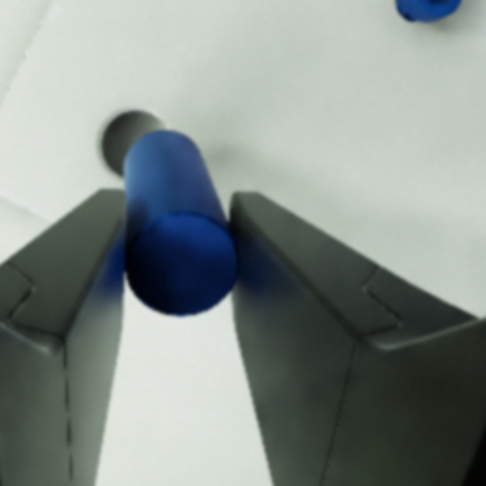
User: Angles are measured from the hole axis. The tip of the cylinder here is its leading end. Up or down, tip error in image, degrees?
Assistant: Up 15°

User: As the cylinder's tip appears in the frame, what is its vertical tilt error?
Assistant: Tip tilted up

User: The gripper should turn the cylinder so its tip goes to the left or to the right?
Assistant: So the tip goes to the right.

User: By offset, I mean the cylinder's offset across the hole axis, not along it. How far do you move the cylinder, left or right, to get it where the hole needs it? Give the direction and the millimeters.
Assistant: 6.2 mm left

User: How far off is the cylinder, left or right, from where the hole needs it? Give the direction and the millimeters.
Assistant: 6.2 mm right

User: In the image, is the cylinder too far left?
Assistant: No

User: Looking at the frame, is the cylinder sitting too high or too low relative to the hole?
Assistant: Too low
